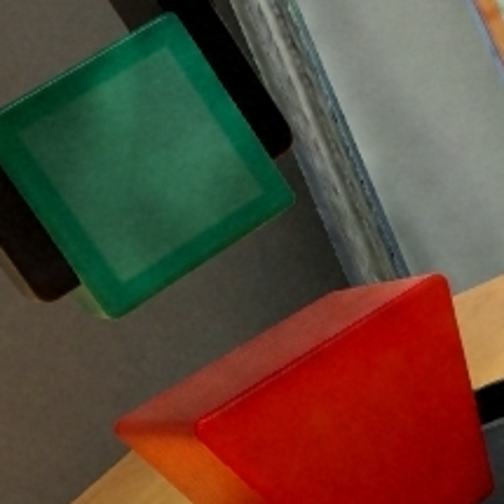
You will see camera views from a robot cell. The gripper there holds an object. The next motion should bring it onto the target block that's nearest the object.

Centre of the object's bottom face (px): (191, 261)
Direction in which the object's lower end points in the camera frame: [0.50, 0.83, 0.25]
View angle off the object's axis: 85°
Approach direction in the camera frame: [0.44, 0.87, 0.21]
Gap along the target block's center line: 15.7 mm
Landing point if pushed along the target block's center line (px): (247, 361)
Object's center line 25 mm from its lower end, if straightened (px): (97, 97)
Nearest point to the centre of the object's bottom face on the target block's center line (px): (215, 249)

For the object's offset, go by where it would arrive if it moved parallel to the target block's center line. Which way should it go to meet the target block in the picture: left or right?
Right

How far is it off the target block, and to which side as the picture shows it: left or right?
3.7 mm to the left

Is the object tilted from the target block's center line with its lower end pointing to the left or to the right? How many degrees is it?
Right, 5°

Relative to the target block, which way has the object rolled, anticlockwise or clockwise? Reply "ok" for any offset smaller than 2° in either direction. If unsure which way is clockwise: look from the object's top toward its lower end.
Clockwise

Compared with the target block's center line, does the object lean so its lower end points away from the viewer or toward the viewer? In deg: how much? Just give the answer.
Away, 1°
